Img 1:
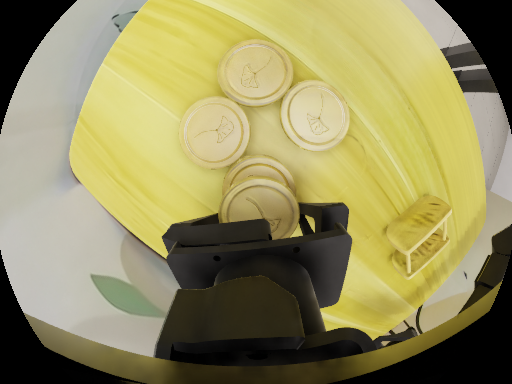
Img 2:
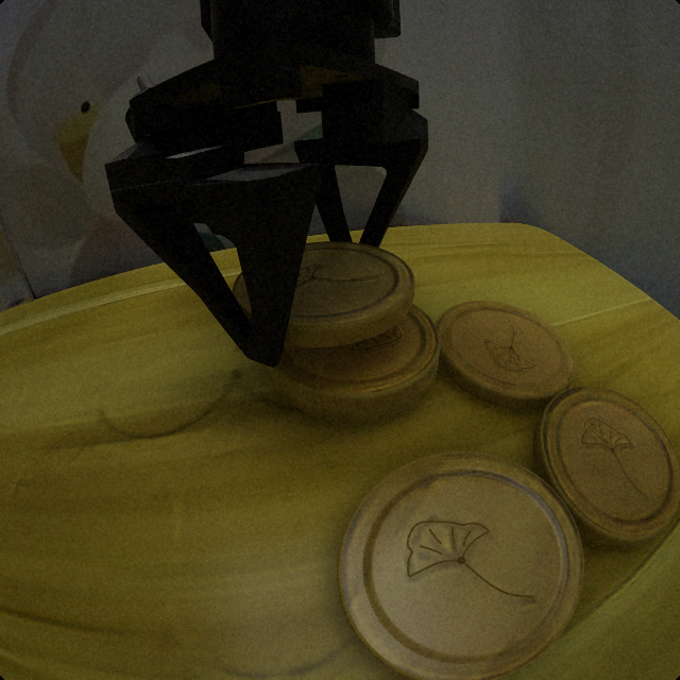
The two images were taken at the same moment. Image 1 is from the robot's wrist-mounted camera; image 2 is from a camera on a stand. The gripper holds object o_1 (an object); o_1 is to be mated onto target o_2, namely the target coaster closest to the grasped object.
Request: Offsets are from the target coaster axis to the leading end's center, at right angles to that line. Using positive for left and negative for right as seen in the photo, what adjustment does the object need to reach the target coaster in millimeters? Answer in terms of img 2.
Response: -12.2 mm
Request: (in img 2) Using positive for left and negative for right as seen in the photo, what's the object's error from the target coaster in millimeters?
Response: +12.2 mm
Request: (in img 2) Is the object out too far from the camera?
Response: Yes
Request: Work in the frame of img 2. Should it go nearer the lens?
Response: Yes
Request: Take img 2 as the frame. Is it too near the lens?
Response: No
